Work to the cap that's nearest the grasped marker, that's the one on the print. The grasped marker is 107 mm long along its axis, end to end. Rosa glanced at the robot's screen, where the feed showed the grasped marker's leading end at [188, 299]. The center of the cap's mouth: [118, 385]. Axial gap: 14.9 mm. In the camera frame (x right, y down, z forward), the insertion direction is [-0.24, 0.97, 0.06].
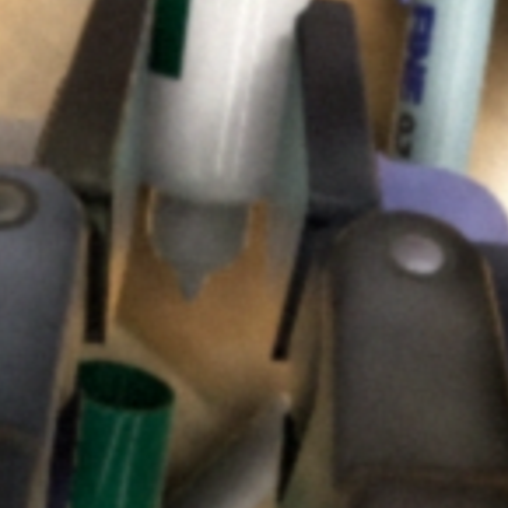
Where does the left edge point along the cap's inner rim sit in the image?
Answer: [65, 371]

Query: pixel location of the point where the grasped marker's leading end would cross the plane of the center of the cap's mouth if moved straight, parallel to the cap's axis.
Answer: [161, 407]

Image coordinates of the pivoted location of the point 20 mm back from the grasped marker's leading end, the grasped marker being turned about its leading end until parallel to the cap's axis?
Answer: [228, 141]

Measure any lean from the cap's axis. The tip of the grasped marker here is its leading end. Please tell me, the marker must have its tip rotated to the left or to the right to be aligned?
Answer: To the left.

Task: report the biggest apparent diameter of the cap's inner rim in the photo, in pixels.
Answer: 109 px

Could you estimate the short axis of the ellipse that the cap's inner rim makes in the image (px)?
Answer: 45 px

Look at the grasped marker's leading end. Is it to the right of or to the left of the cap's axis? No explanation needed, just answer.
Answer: Right

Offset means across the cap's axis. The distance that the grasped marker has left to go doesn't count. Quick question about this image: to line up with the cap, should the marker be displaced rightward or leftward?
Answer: It should be displaced leftward.

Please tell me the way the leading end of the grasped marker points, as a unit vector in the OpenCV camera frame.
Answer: [-0.15, 0.97, 0.19]

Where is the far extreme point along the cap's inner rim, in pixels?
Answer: [124, 364]

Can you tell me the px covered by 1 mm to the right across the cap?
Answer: 7.8

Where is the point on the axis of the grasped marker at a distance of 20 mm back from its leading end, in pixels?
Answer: [212, 142]

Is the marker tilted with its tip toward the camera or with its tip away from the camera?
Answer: It's tilted 8° with its tip away from the camera.

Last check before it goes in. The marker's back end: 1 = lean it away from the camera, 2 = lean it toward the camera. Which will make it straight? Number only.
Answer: 1

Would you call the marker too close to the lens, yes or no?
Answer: Yes

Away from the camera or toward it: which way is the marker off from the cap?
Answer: toward

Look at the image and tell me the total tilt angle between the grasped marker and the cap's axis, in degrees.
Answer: 9°
